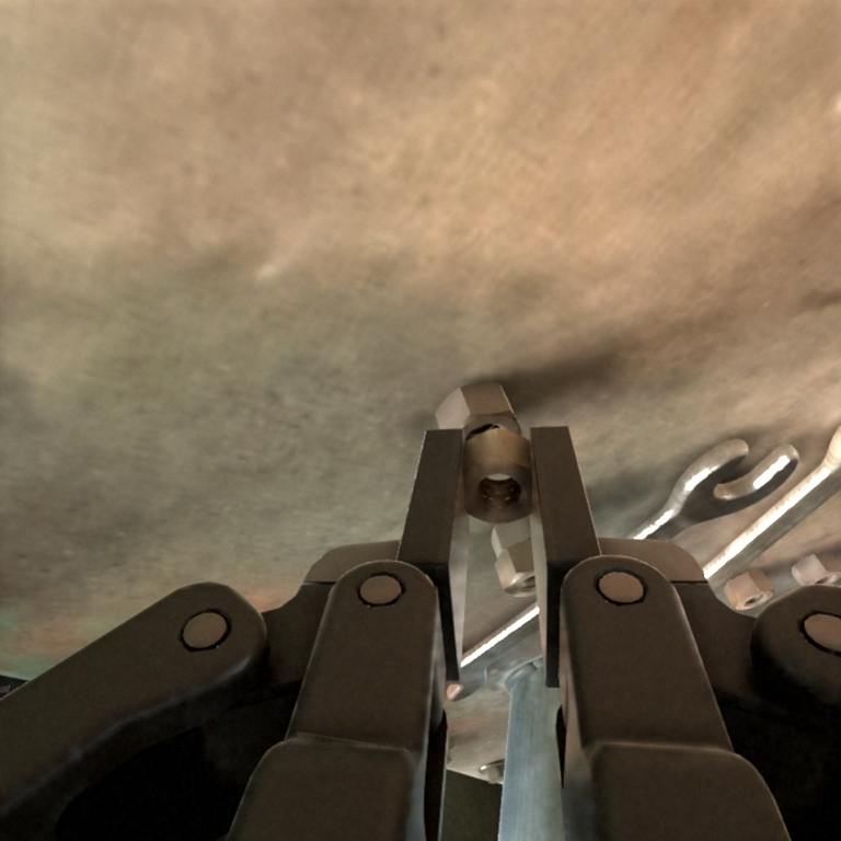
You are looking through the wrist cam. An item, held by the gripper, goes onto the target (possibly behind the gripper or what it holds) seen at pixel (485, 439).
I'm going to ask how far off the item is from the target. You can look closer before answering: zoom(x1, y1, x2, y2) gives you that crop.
zoom(370, 360, 580, 570)
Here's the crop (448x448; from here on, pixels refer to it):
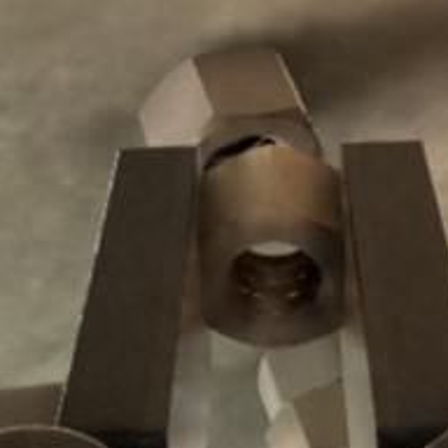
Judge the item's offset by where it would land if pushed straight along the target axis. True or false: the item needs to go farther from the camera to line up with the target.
True
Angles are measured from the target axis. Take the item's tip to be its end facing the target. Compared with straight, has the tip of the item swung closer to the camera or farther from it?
farther
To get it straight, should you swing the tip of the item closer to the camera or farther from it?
closer
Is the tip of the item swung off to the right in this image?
Yes.
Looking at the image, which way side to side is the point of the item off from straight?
Right
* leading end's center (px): x=273, y=215
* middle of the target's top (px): x=244, y=169
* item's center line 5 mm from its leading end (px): x=273, y=254
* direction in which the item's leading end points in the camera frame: [0.10, -0.58, 0.81]
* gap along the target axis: 8.2 mm
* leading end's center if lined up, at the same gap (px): x=272, y=239
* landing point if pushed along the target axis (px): x=244, y=145
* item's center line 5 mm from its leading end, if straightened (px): x=292, y=262
